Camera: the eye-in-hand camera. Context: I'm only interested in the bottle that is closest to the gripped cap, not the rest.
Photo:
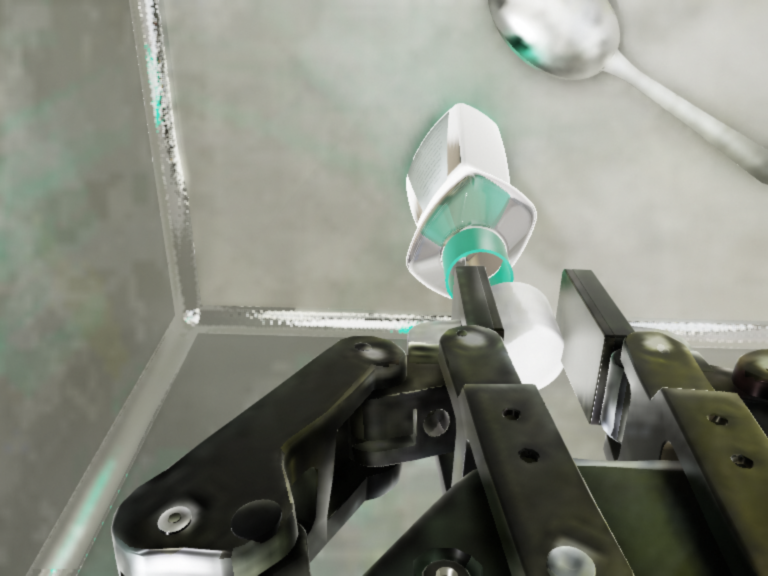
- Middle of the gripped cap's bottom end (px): [507, 318]
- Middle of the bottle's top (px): [479, 280]
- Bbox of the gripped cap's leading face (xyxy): [463, 281, 550, 352]
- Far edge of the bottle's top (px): [486, 308]
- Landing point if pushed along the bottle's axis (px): [496, 281]
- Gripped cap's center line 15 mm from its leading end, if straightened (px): [515, 349]
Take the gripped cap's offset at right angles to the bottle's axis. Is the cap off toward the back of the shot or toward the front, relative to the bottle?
Toward the back
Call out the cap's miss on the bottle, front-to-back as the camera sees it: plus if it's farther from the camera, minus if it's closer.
+1.7 mm
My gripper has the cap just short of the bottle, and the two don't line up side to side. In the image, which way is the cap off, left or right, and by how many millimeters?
Right, 4.9 mm
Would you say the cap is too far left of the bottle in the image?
No
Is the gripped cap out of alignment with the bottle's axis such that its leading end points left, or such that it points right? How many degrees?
Left, 1°
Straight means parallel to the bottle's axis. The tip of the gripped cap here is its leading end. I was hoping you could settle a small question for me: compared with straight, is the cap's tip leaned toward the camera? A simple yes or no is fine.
Yes
